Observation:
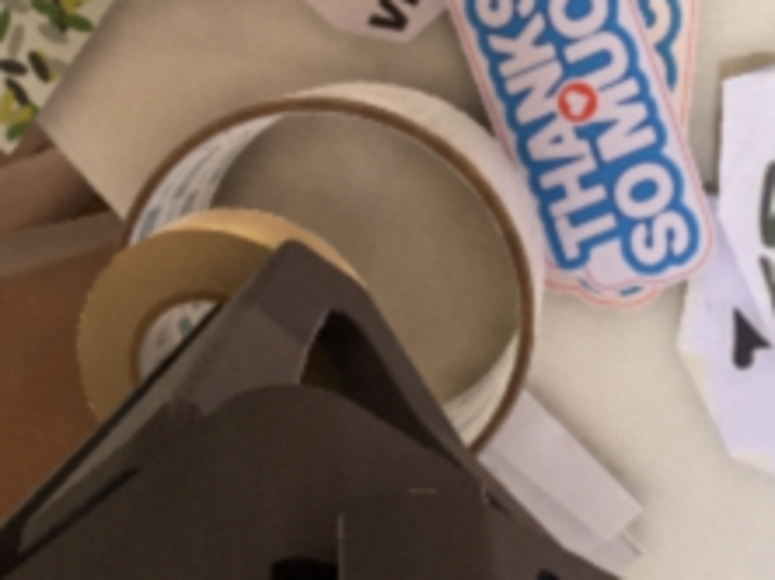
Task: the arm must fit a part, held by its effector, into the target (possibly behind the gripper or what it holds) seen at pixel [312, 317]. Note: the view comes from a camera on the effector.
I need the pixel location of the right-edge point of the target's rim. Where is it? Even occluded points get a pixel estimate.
x=519, y=328
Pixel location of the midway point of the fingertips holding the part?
x=286, y=300
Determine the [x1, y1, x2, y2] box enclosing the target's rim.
[123, 113, 519, 504]
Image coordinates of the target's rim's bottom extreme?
x=307, y=503
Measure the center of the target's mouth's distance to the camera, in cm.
20.5 cm
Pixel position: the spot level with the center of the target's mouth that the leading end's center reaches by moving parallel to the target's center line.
x=295, y=304
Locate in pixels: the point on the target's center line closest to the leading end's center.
x=265, y=366
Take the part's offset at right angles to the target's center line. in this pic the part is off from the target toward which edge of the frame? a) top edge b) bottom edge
a
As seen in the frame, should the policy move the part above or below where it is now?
Below
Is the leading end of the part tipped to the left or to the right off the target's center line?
right
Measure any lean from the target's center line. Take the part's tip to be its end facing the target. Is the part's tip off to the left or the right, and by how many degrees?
The right, 6°
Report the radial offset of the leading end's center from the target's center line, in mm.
4 mm
